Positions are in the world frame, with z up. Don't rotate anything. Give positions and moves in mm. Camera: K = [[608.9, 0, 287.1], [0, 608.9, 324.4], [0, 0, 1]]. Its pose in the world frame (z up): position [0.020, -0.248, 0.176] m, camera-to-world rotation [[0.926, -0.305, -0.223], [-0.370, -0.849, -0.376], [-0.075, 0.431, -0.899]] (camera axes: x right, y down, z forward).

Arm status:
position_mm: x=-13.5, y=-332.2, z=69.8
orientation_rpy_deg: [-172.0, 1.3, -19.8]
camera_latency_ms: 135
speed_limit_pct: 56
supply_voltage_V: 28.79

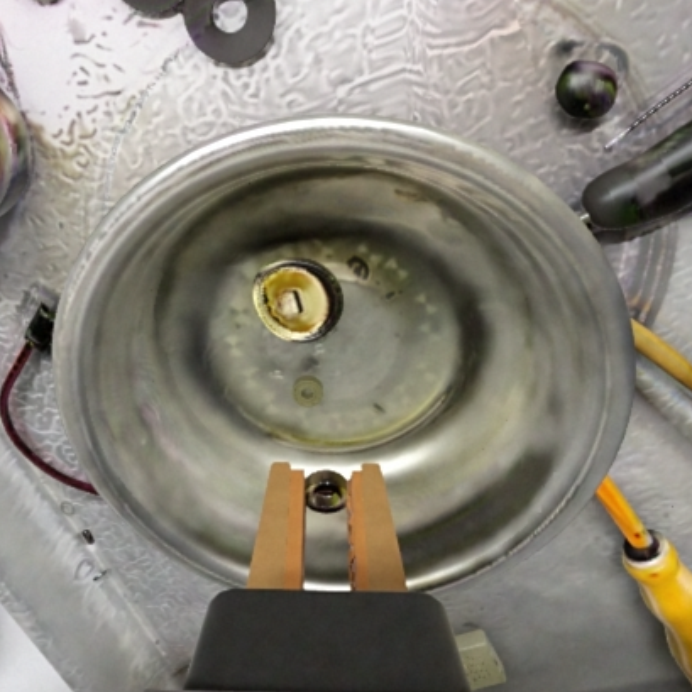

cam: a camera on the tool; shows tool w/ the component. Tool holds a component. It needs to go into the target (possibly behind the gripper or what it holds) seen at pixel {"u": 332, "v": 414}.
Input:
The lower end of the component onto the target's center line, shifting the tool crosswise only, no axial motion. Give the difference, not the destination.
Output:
x=3.1, y=4.5, z=0.0
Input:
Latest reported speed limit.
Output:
56%
